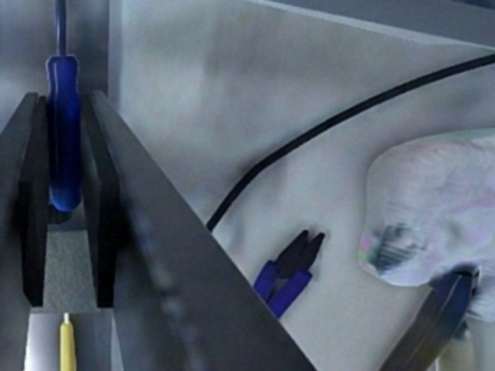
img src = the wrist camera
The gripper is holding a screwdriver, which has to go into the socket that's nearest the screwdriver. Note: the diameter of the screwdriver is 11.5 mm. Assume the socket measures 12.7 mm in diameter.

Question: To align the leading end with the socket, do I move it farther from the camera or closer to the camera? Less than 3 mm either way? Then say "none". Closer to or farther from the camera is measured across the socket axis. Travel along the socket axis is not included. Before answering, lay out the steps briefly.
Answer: Leading end at (67, 204), socket at (55, 213)
Gap along the axis ≈ 3.5 mm
Pushed straight in, it lands at (67, 213)
Its miss has a component of 0.3 px closer to the camera
Scale that way ≈ 1.62 px/mm
Offset = 0.3 / 1.62 = 0.2 mm
So: none
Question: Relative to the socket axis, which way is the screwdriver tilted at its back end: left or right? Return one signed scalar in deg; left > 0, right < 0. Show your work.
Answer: Leading end at (67, 204)
50 mm back along its center line: (62, 56)
If it were straight, that would be at (62, 55)
The difference has a component of 0.1 px right
At about 3.45 px/mm, that's 0.1 / 3.45 = 0.0 mm
Its back end leans asin(0.0 / 50) = 0° that way
So: 0
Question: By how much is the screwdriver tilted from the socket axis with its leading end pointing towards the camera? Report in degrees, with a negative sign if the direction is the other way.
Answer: -1
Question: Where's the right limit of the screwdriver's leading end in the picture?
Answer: (81, 204)
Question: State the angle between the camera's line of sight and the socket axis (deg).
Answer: 56 deg
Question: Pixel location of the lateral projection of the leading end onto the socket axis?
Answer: (54, 205)
